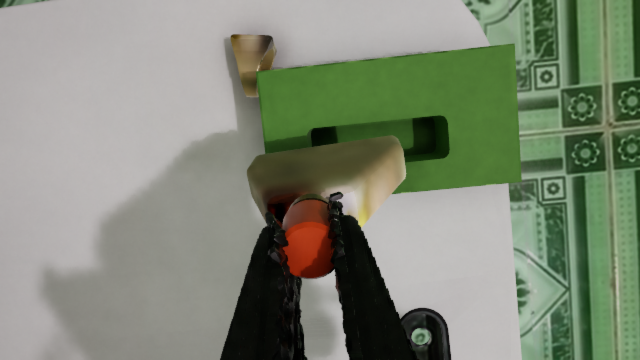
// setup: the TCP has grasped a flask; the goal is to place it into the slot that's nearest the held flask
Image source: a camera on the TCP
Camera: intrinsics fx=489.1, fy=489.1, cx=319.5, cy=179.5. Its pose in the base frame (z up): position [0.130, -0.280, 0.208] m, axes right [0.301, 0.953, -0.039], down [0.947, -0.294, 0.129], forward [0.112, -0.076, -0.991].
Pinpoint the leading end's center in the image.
(327, 160)
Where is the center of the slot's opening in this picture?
(378, 143)
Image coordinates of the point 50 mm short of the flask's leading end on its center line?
(306, 231)
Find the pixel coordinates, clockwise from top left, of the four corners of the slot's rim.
(306, 128), (447, 114), (450, 158), (310, 171)
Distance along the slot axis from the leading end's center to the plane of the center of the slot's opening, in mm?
Hard to tell from nearly end-on: roughly 7 to 25 mm. A look from the side would help.
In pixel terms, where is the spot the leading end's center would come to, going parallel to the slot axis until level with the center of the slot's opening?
(328, 155)
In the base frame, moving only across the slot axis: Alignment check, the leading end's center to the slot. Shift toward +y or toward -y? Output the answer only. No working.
+y
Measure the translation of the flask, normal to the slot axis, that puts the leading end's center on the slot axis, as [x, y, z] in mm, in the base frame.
[1.1, 16.8, 0.0]
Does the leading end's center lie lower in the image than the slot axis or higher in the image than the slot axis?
Lower
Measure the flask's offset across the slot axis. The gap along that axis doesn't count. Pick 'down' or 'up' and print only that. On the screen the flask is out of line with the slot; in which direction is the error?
down
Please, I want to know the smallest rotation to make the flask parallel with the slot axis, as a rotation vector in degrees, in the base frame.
[-7, -9, 0]
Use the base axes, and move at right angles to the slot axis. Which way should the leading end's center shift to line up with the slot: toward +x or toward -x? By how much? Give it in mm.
+x, 1.1 mm
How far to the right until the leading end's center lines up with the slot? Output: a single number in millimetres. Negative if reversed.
16.3
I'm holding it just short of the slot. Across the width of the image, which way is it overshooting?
To the left.
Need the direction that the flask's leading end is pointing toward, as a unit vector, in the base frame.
[-0.16, 0.11, -0.98]
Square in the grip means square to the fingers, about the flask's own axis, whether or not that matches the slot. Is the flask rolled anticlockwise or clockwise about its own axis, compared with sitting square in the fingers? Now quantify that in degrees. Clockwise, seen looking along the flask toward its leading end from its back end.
Anticlockwise, 2°
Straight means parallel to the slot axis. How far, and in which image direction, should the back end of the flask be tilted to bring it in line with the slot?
3° to the right
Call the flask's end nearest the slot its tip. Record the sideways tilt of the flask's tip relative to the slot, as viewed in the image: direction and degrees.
Right, 3°
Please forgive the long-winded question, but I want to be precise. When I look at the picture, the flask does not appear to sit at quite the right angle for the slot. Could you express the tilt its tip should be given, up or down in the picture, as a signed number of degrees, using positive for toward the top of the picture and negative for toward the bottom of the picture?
-11°
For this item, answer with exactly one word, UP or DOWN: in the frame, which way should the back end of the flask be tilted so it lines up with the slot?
UP
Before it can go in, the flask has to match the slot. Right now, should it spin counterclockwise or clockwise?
clockwise
